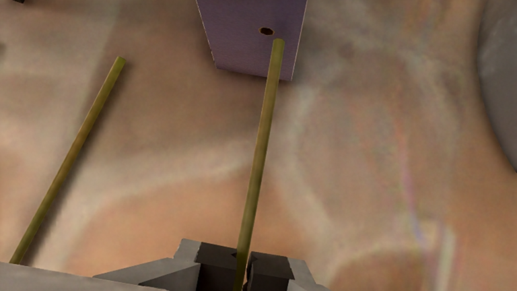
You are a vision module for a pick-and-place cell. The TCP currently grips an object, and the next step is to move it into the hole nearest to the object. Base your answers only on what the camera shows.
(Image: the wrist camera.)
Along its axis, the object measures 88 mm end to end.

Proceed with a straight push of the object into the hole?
No. Swing the object's back end 5° away from the viewer, pivoting on its leading end. Shift the object 4.7 mm to the left and 0.6 mm away from the viewer. Then guide it straight in.
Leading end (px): (279, 41)
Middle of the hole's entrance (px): (266, 31)
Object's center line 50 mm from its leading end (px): (252, 189)
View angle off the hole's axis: 61°
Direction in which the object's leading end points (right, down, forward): [0.17, -0.94, 0.29]
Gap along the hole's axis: 2.9 mm
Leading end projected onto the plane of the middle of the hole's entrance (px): (280, 33)
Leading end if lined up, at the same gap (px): (264, 39)
